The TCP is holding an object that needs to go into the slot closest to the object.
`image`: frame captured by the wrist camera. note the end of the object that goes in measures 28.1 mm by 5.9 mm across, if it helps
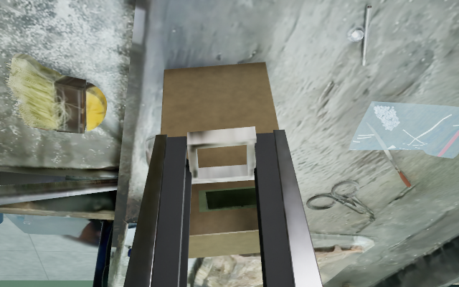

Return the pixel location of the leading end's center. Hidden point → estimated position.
[222, 176]

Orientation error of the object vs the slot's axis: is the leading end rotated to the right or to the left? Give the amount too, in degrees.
right, 1.0°

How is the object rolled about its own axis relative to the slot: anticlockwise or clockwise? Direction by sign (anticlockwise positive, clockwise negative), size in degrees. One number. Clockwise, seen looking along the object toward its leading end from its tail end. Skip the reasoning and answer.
-1.4

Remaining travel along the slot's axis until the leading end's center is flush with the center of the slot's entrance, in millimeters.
21 mm

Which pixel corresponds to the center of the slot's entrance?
[238, 198]

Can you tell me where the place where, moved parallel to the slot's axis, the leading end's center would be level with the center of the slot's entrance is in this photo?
[225, 199]

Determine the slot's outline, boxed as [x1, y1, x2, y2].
[205, 186, 273, 209]

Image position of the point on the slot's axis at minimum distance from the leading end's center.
[238, 174]

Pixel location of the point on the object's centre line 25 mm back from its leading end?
[218, 140]

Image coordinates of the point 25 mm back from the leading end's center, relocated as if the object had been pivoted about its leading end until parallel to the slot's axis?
[219, 140]

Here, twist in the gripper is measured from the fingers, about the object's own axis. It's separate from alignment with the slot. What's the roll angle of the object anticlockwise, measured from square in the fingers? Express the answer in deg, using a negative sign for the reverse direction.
1.2

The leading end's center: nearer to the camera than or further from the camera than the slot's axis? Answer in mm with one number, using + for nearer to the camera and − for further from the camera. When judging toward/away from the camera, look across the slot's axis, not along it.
1

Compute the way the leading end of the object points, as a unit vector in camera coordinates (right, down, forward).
[0.05, 0.62, 0.78]
